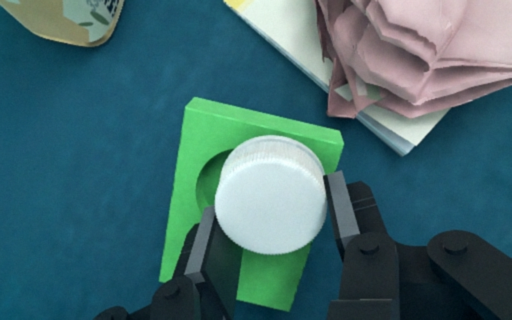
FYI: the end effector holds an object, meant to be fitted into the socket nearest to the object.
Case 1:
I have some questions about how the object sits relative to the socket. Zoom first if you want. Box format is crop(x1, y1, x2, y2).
crop(130, 60, 390, 320)
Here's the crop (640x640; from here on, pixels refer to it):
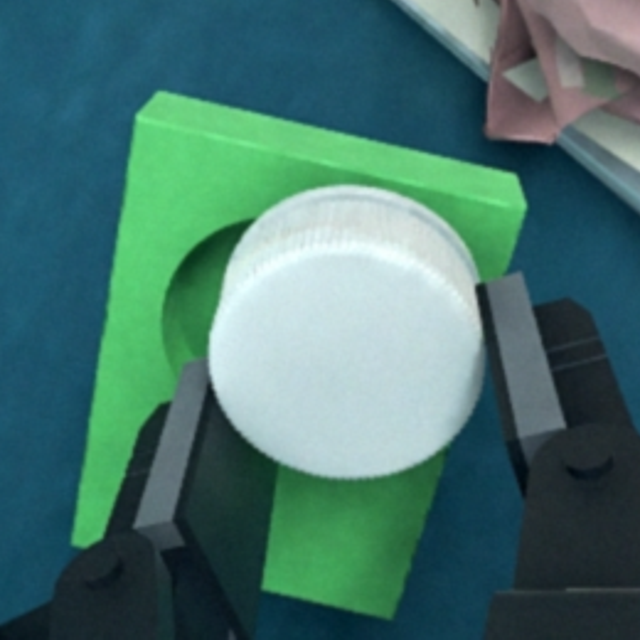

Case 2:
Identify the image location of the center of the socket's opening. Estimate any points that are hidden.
[284, 334]

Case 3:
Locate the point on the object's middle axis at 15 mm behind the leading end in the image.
[346, 358]

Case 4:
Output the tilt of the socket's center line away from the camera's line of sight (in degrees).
28 degrees

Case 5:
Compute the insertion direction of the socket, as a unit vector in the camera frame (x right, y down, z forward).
[0.09, -0.38, 0.92]

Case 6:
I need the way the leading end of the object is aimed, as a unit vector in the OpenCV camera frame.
[0.08, -0.42, 0.91]

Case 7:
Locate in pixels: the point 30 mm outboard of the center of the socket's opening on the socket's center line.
[258, 442]

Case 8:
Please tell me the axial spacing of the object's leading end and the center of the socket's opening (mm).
5.6 mm

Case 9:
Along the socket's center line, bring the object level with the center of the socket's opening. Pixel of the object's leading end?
[352, 289]

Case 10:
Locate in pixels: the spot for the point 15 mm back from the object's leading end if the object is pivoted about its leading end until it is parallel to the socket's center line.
[345, 354]

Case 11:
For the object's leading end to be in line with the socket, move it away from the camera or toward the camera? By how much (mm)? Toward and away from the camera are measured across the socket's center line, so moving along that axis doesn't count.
away, 9.6 mm

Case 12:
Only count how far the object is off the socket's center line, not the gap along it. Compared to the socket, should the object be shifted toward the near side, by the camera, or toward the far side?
Toward the far side, 9.6 mm.

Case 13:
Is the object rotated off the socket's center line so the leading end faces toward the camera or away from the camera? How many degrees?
toward, 2 degrees

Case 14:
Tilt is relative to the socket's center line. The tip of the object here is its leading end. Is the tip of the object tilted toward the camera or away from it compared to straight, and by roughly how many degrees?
Toward the camera, 2°

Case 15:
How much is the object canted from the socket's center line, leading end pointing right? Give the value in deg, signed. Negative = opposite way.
-1

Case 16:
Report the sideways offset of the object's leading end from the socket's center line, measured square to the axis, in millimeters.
13.2 mm
